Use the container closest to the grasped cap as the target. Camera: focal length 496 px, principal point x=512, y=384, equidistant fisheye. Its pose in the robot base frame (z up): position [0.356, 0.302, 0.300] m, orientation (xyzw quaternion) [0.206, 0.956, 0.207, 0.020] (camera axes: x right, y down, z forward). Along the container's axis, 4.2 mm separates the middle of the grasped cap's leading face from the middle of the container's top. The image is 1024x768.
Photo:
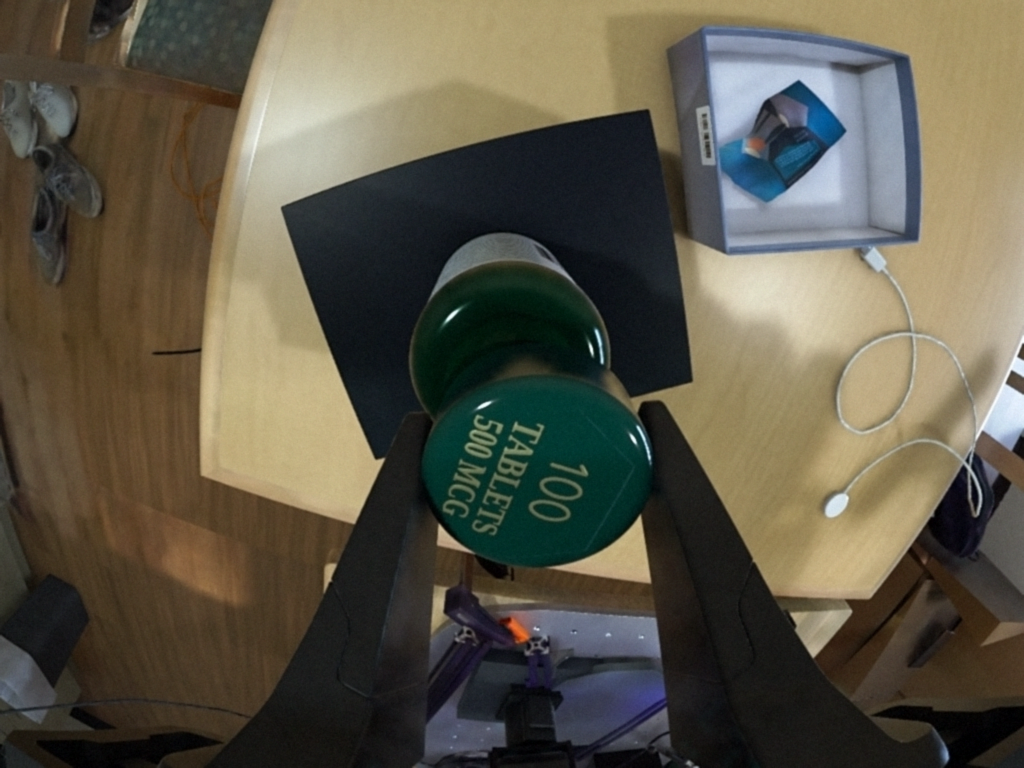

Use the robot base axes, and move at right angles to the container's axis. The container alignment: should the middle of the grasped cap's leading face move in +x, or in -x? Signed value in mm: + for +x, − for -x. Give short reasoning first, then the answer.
Move right ≈ -3.2 mm, along [-0.96, 0.27, 0.00]
Move away from the camera ≈ -3.6 mm, along [0.27, 0.96, 0.00]
x: -3.2 × -0.96 + -3.6 × 0.27 = 2.1 mm
Final answer: +2.1
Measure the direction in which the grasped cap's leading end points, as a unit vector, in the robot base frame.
[-0.07, 0.02, -1.00]
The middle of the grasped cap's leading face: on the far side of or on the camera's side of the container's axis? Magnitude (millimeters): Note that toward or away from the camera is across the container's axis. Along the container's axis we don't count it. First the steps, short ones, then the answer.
Leading end at x=536, y=436, container at x=516, y=412
Gap along the axis ≈ 4.2 mm
Pushed straight on, it lands at x=534, y=426
Its miss has a component of 15.8 px away from the camera
Scale that way ≈ 4.35 px/mm
Offset = 15.8 / 4.35 = 3.6 mm
Final answer: 3.6 mm to the far side
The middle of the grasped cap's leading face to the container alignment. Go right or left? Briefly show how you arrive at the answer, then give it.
Leading end at x=536, y=436, container at x=516, y=412
Gap along the axis ≈ 4.2 mm
Pushed straight on, it lands at x=534, y=426
Its miss has a component of 15.6 px right
Scale that way ≈ 4.94 px/mm
Offset = 15.6 / 4.94 = 3.2 mm
Final answer: Left
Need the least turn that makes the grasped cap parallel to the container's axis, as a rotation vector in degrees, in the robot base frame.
[-1, -4, 0]
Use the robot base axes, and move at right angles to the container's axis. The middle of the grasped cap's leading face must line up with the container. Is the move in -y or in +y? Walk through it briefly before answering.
Move right ≈ -3.2 mm, along [-0.96, 0.27, 0.00]
Move away from the camera ≈ -3.6 mm, along [0.27, 0.96, 0.00]
y: -3.2 × 0.27 + -3.6 × 0.96 = -4.3 mm
Final answer: -y
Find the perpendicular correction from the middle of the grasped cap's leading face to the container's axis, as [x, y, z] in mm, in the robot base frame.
[2.1, -4.3, 0.0]
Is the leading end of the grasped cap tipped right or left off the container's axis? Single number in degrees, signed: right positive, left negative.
+4
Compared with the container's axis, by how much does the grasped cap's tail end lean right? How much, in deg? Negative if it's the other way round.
-4
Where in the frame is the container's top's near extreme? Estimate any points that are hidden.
x=504, y=339
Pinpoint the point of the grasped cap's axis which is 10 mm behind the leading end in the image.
x=537, y=464
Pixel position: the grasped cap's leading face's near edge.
x=522, y=341
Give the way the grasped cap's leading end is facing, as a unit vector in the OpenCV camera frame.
[0.02, -0.41, 0.91]
